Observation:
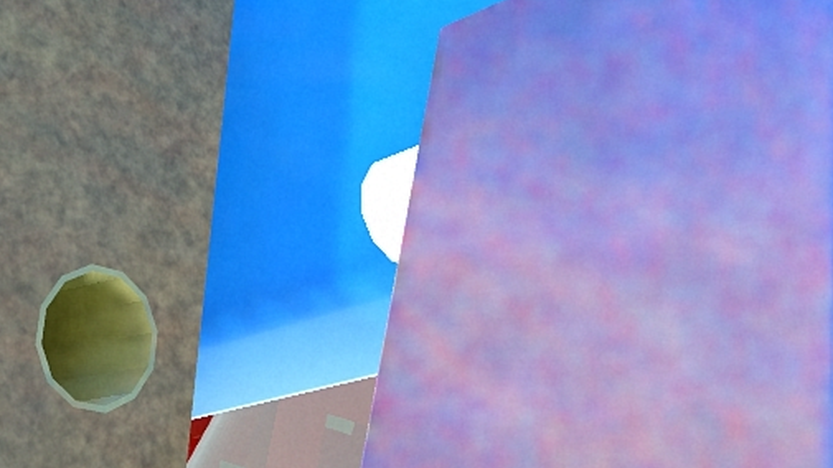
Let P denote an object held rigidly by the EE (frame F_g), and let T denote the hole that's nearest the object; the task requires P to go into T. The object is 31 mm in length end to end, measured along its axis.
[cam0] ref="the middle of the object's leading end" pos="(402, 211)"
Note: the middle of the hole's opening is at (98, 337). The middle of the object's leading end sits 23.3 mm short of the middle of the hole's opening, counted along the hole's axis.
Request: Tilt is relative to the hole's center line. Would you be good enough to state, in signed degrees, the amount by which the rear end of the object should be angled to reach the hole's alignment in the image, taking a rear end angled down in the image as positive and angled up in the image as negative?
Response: +6°
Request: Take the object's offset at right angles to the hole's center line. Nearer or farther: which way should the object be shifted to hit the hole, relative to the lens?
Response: Nearer
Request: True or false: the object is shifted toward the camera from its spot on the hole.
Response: False
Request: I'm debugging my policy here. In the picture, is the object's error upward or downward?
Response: Upward
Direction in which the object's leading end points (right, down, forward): [-0.76, 0.32, 0.56]
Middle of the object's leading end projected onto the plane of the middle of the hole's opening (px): (137, 269)
